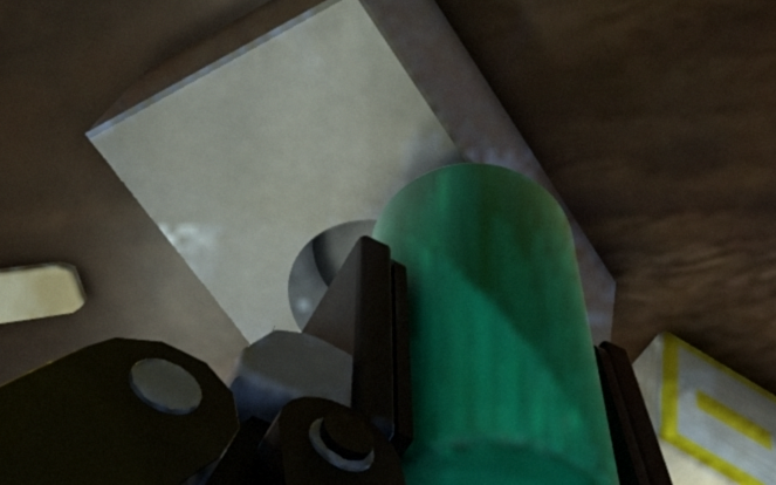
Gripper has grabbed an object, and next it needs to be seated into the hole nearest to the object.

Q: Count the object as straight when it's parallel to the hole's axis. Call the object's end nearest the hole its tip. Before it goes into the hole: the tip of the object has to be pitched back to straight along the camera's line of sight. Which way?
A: Toward the lens

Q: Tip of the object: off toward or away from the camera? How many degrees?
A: Away, 4.4°

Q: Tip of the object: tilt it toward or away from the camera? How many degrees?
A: Toward, 4.4°

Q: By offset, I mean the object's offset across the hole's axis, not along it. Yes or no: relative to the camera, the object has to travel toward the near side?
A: No

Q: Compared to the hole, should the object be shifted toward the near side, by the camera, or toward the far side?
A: Toward the far side, 20 mm.

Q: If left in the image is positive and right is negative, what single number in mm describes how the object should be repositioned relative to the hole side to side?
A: +10 mm

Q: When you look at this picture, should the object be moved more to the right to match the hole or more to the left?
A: left

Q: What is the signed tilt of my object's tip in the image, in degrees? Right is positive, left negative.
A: -9.5°

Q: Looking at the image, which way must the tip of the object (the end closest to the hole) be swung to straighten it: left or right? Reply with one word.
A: right
